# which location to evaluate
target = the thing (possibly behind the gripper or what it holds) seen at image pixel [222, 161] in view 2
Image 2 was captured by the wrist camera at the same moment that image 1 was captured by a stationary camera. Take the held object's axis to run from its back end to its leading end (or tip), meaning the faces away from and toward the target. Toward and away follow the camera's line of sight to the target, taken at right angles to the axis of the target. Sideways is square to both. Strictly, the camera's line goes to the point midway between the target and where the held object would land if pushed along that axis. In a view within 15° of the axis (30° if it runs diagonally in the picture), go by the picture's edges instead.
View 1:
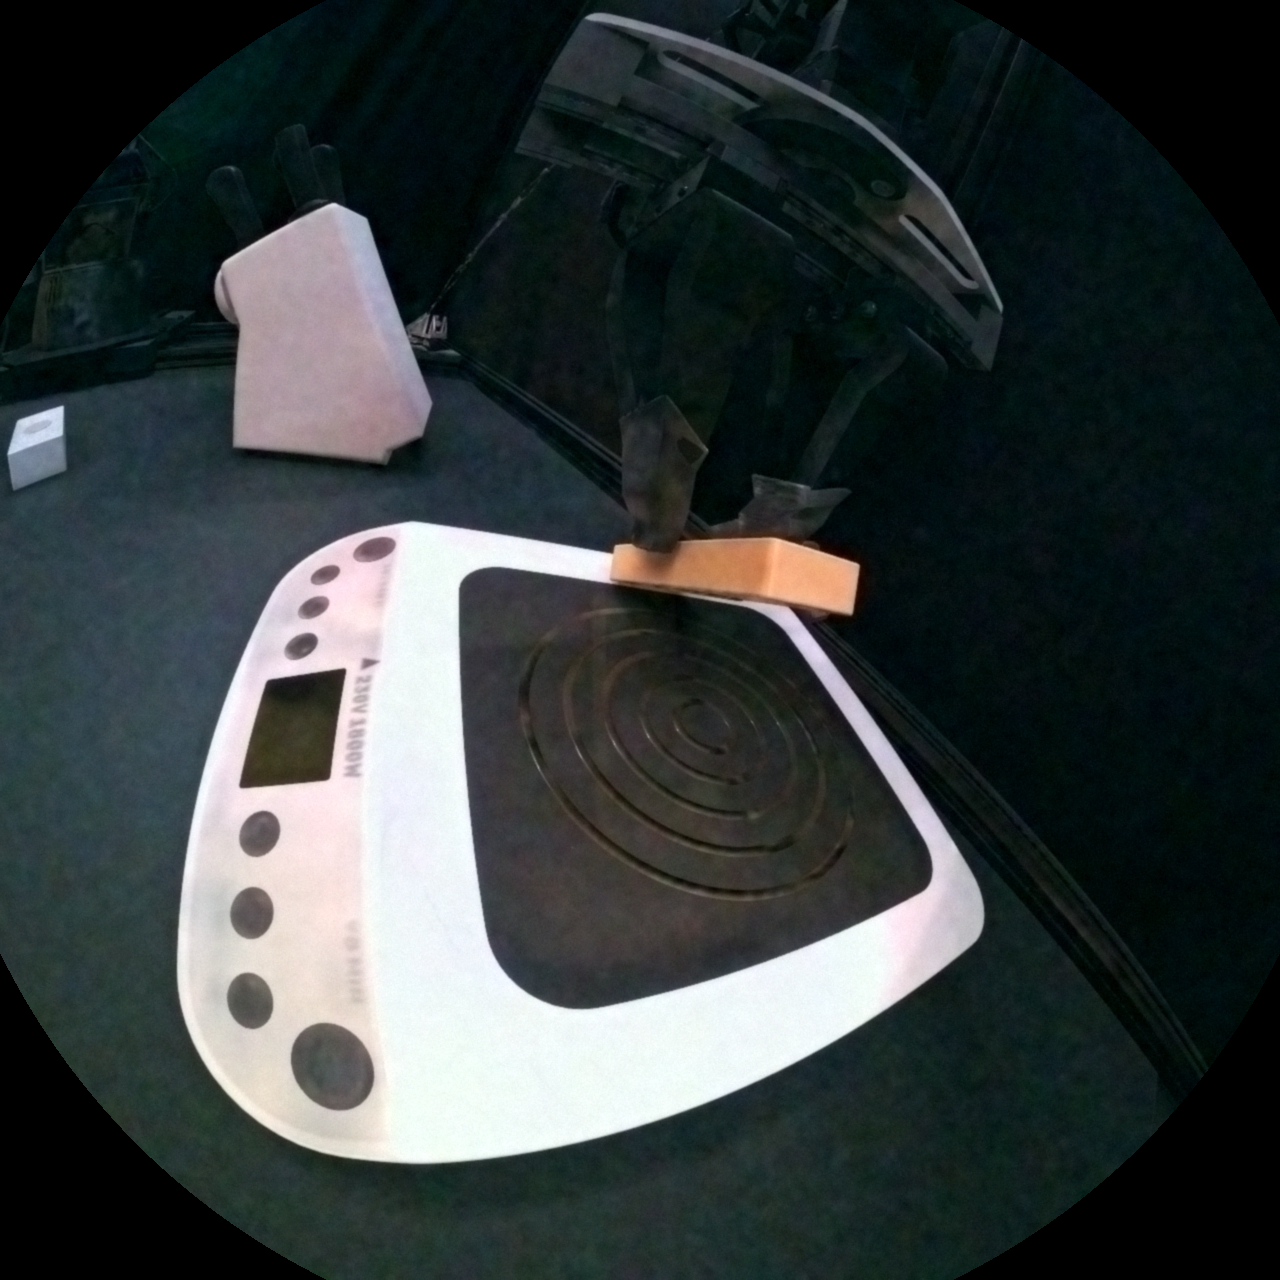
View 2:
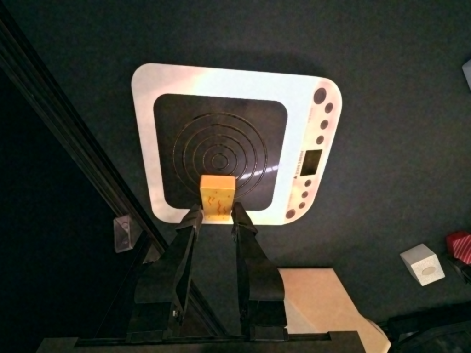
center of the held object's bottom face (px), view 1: [707, 595]
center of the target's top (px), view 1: [699, 725]
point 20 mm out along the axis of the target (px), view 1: [739, 665]
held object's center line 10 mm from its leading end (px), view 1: [713, 556]
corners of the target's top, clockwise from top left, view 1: [402, 518], [775, 586], [1002, 919], [396, 1170]
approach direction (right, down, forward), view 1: [-0.37, 0.75, 0.55]
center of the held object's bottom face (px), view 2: [217, 195]
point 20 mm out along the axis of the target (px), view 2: [222, 170]
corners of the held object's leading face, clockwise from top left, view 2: [200, 173], [235, 175], [229, 210], [205, 210]
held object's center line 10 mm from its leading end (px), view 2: [217, 206]
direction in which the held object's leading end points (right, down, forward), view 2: [0.00, -0.86, 0.51]
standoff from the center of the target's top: 20.5 mm
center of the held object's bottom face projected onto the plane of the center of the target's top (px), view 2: [218, 184]
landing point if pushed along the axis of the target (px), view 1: [674, 655]

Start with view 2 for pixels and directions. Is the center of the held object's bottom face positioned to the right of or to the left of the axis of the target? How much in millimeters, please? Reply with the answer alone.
left, 2.3 mm

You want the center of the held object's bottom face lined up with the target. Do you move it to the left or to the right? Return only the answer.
right

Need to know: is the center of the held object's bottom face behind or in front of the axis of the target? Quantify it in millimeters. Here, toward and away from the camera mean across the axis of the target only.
behind, 25.1 mm

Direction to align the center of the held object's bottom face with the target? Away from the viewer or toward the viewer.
toward

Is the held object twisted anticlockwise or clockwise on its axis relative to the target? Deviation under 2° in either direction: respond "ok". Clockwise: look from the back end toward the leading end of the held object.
ok

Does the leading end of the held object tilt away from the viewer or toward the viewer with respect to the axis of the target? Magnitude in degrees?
toward, 32°

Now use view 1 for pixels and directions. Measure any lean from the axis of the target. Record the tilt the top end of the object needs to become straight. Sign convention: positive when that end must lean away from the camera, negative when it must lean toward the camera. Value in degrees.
-25°

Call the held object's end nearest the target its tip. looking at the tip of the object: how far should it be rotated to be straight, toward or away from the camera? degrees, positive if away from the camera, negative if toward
+25°

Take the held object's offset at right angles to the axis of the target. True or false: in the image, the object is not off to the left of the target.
False

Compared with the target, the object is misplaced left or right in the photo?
Left
